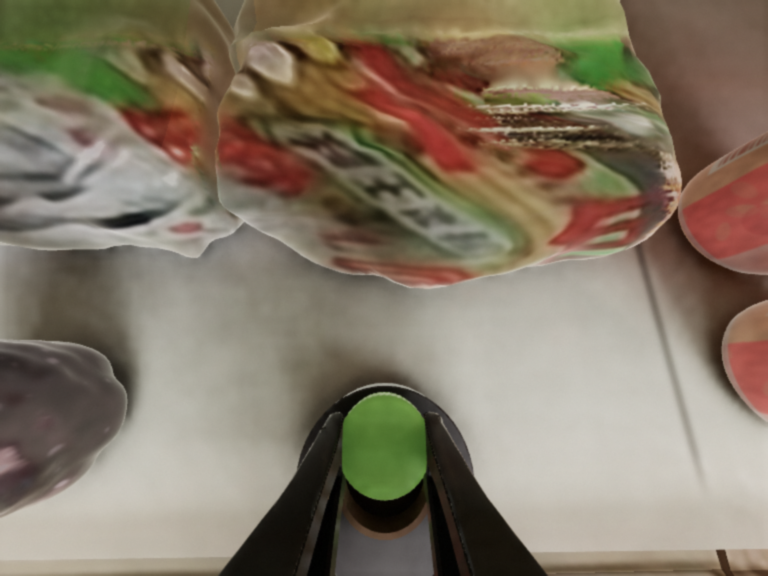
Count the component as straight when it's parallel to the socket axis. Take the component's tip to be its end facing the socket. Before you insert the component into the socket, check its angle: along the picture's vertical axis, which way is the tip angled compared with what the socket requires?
Down

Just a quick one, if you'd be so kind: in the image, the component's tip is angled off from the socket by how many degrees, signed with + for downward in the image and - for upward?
+3°

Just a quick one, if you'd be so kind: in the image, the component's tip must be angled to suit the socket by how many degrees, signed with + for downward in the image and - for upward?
-3°

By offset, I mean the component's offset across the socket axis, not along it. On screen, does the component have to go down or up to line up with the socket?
Down
